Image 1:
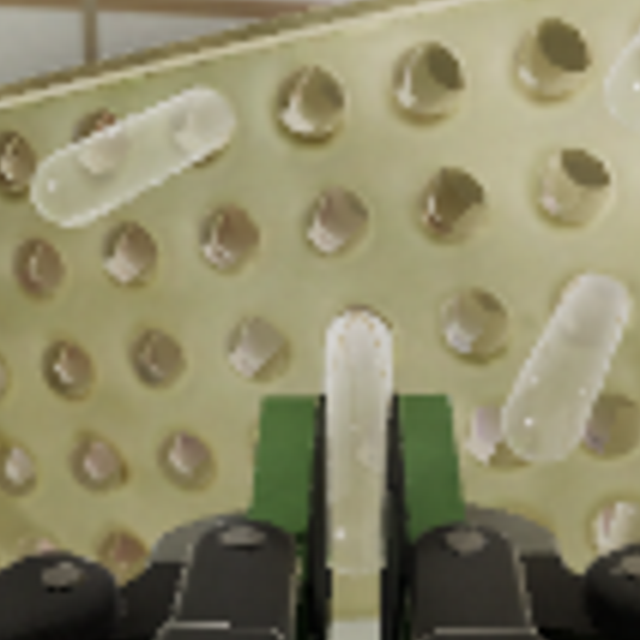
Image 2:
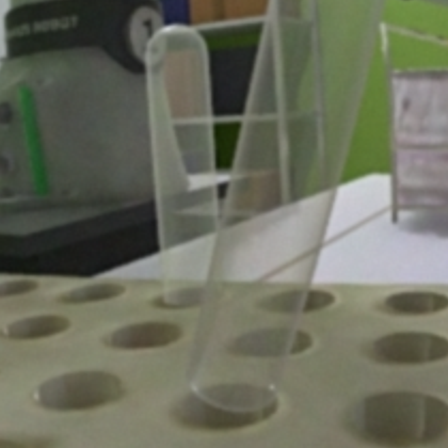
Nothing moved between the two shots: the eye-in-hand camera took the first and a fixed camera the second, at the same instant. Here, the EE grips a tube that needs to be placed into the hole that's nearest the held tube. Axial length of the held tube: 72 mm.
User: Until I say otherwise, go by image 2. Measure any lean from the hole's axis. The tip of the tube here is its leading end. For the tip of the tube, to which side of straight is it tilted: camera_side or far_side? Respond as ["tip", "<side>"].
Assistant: ["tip", "far_side"]

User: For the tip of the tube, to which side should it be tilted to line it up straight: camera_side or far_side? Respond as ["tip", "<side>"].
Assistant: ["tip", "camera_side"]

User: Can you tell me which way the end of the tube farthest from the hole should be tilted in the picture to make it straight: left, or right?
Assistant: Left
